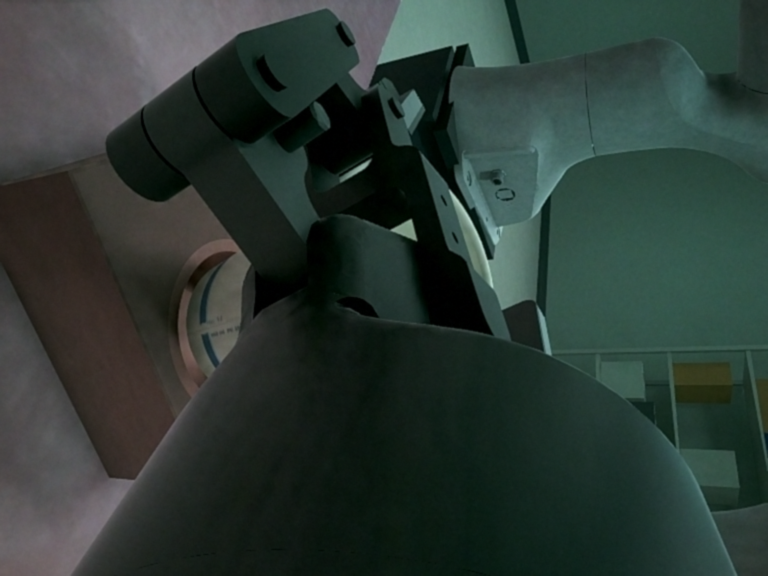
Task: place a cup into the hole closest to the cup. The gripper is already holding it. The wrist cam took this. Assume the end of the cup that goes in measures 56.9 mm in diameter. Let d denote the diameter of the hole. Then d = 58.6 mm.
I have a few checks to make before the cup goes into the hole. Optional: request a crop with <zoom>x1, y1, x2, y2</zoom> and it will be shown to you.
<zoom>110, 190, 390, 470</zoom>
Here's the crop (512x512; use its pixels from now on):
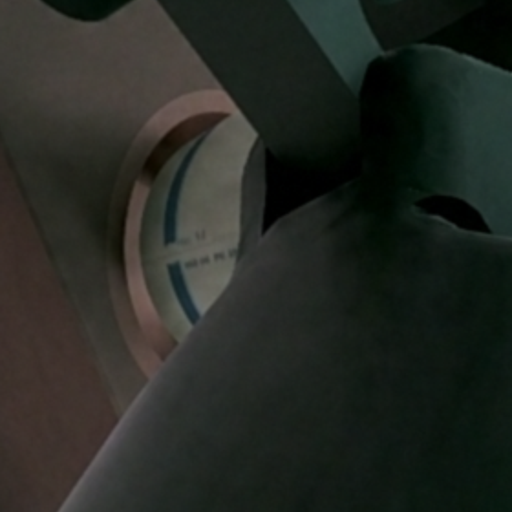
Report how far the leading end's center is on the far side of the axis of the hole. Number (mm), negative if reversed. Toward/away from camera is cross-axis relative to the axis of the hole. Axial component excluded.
-4.1
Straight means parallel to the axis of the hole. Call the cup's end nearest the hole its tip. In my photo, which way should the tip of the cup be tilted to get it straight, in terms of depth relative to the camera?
Toward the camera
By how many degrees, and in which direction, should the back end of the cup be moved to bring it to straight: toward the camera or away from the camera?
19°, away from the camera
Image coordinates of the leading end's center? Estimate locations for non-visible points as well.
[257, 250]
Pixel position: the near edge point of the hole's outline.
[125, 254]
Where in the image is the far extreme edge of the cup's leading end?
[357, 240]
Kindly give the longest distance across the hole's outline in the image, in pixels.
279 px
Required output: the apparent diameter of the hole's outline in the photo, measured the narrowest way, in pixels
183 px
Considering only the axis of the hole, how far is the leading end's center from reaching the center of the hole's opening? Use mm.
11.0 mm
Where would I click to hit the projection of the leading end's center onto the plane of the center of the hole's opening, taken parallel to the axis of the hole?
[214, 252]
